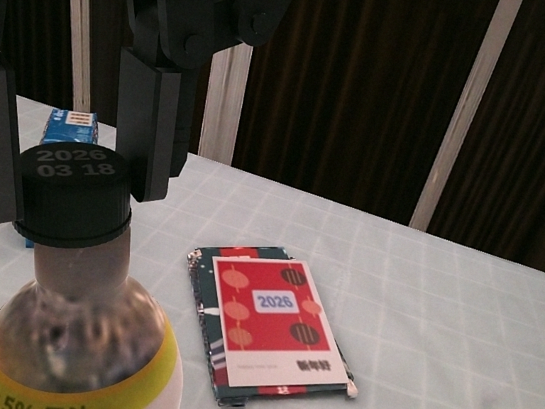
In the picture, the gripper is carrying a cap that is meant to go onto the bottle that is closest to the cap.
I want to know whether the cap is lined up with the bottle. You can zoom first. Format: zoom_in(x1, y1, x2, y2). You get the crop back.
zoom_in(0, 70, 240, 310)
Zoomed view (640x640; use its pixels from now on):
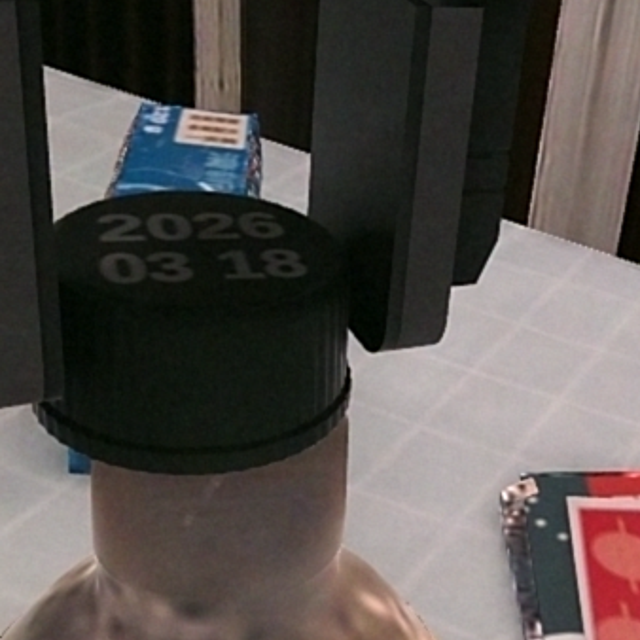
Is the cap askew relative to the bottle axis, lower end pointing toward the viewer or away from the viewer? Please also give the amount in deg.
0°
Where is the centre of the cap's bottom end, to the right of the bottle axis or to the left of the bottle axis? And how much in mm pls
2.7 mm left
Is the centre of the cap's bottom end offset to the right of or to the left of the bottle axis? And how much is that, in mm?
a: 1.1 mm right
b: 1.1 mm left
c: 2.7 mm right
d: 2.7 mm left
d
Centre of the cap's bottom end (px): x=196, y=391
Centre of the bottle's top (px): x=224, y=421
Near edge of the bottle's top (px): x=224, y=494
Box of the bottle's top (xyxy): [92, 358, 347, 494]
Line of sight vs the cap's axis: 58°
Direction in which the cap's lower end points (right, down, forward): [-0.20, 0.86, 0.47]
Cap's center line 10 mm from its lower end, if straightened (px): x=197, y=306
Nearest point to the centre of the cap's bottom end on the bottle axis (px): x=224, y=402
